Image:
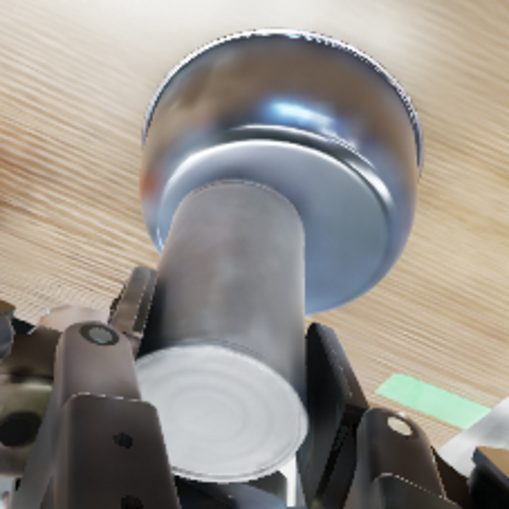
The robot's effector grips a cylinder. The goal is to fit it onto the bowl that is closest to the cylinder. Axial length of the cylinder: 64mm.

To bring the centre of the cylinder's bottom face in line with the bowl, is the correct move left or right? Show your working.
Leading end at (237, 234), bowl at (270, 237)
Gap along the axis ≈ 11.0 mm
Pushed straight on, it lands at (241, 211)
Its miss has a component of 31.8 px left
Scale that way ≈ 2.9 px/mm
Offset = 31.8 / 2.9 = 11.0 mm
Answer: right

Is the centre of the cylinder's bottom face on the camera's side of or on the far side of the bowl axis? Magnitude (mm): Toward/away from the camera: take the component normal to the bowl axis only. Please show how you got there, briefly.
Leading end at (237, 234), bowl at (270, 237)
Gap along the axis ≈ 11.0 mm
Pushed straight on, it lands at (241, 211)
Its miss has a component of 21.5 px towards the camera
Scale that way ≈ 2.17 px/mm
Offset = 21.5 / 2.17 = 9.9 mm
Answer: camera's side, 9.9 mm

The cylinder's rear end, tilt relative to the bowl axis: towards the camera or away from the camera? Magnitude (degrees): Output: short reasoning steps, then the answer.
Leading end at (237, 234)
50 mm back along its center line: (216, 365)
If it were straight, that would be at (211, 380)
The difference has a component of 13.9 px towards the camera
At about 2.53 px/mm, that's 13.9 / 2.53 = 5.5 mm
Its rear end leans asin(5.5 / 50) = 6° that way, so its leading end points away from the camera
Answer: towards, 6 deg
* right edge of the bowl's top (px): (391, 256)
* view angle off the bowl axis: 44 deg
